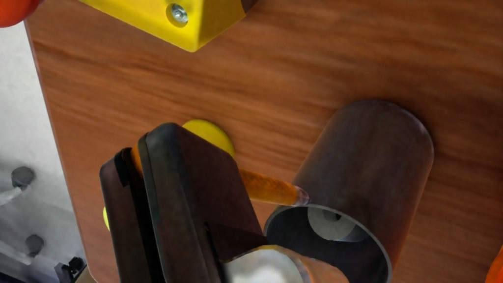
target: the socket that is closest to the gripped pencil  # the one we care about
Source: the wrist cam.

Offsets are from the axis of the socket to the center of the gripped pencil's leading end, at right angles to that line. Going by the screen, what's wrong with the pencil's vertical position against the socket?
It's high
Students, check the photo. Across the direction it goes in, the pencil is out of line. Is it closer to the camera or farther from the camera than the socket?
Closer
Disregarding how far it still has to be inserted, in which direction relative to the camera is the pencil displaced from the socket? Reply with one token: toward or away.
toward
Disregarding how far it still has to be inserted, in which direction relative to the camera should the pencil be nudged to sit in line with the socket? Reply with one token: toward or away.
away
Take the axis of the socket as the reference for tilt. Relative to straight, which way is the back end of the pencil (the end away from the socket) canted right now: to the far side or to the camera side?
Camera side
